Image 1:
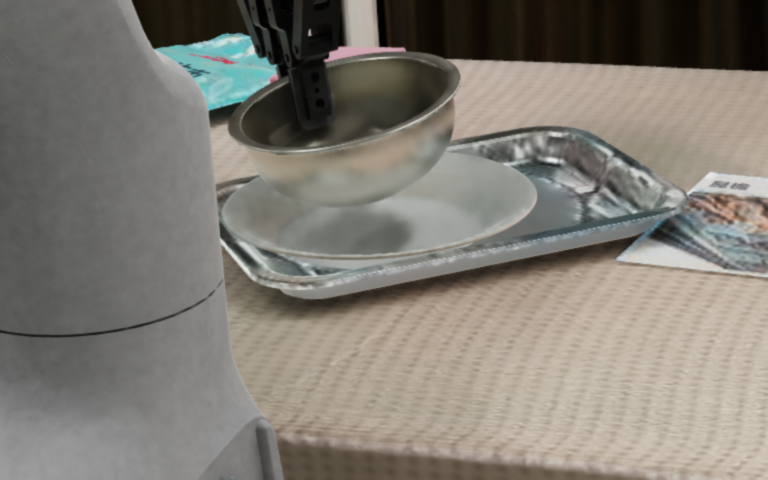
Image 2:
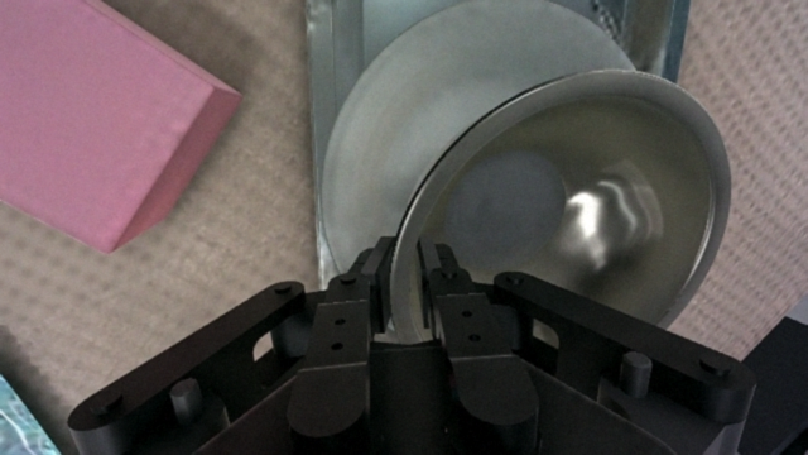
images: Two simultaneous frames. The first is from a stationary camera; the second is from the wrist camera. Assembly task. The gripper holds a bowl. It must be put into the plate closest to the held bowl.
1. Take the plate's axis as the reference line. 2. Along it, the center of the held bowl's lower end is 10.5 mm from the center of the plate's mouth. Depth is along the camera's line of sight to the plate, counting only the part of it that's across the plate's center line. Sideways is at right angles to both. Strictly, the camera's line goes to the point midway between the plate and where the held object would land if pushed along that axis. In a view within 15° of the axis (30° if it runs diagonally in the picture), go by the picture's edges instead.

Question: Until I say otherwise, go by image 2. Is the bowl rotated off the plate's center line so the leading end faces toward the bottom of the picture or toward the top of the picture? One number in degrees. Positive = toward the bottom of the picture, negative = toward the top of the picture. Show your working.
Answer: Leading end at [505, 213]
50 mm back along its center line: [565, 264]
If it were straight, that would be at [566, 243]
The difference has a component of 19.2 px toward the bottom of the picture
At about 2.71 px/mm, that's 19.2 / 2.71 = 7.1 mm
Its back end leans asin(7.1 / 50) = 8° that way, so its leading end points toward the top of the picture
So: -8

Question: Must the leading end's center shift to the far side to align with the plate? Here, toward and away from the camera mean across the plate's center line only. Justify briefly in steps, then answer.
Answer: Image 2: leading end at [505, 213], plate at [505, 196]
Image 1: leading end at [364, 182], plate at [377, 200]
Let g be the gap along the axis, d the offset away from image 2's camera, and s the offset downward in image 2
s ≈ 7.4 mm
In image 2 it looks 3.4 mm out along the axis: 0.47 g + 0.88 d - 0.03 s = 3.4
In image 1 it looks 10.6 mm out along the axis: 0.94 g - 0.33 d + 0.03 s = 10.6
Solving: g = 10.5 mm, d = -1.5 mm
So: yes

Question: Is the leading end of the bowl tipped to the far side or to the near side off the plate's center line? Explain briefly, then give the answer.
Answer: Leading end at [505, 213]
50 mm back along its center line: [565, 264]
If it were straight, that would be at [566, 243]
The difference has a component of 10.1 px to the far side
At about 2.26 px/mm, that's 10.1 / 2.26 = 4.5 mm
Its back end leans asin(4.5 / 50) = 5° that way, so its leading end points to the near side
So: near side
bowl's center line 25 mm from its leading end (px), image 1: [354, 143]
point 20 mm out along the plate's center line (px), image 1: [375, 167]
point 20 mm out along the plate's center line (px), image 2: [524, 204]
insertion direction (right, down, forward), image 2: [-0.20, -0.26, 0.94]
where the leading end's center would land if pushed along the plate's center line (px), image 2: [496, 208]
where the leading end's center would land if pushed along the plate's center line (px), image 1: [365, 199]

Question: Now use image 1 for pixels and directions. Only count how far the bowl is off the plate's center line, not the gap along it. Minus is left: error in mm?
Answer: -7.2 mm

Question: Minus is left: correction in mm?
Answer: 7.2 mm
